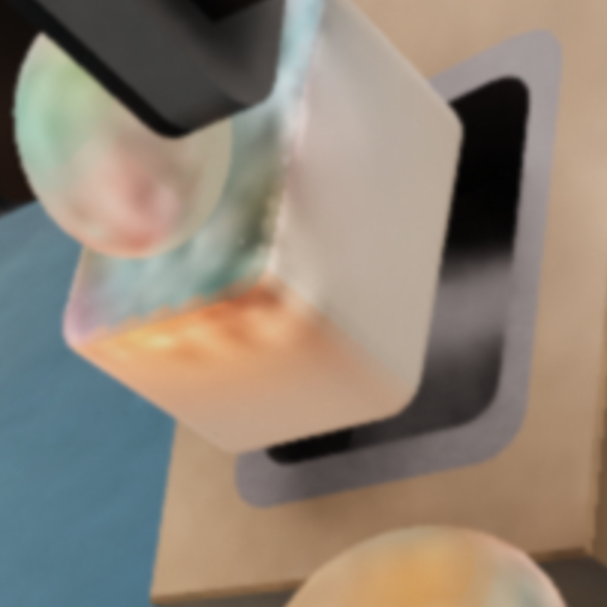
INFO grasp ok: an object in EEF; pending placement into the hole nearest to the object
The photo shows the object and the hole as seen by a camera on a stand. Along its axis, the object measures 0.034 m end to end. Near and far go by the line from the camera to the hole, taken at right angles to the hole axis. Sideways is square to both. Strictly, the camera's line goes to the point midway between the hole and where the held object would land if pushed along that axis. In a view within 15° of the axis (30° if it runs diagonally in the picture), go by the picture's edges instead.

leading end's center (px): [344, 292]
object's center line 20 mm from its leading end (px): [182, 155]
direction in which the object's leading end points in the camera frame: [0.58, 0.31, 0.75]
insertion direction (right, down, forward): [0.58, 0.23, 0.78]
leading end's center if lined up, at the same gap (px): [367, 255]
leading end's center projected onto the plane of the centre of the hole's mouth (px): [369, 310]
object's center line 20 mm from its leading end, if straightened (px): [181, 172]
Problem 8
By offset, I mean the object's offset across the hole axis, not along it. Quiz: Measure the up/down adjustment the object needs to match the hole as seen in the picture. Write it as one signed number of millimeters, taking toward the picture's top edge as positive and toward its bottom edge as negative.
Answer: +3.5 mm
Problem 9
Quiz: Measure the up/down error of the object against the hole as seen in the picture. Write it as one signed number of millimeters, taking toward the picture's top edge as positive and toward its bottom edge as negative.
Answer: -3.5 mm
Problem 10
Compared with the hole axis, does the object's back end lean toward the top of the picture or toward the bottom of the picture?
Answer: up
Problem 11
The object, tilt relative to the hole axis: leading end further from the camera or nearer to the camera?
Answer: nearer
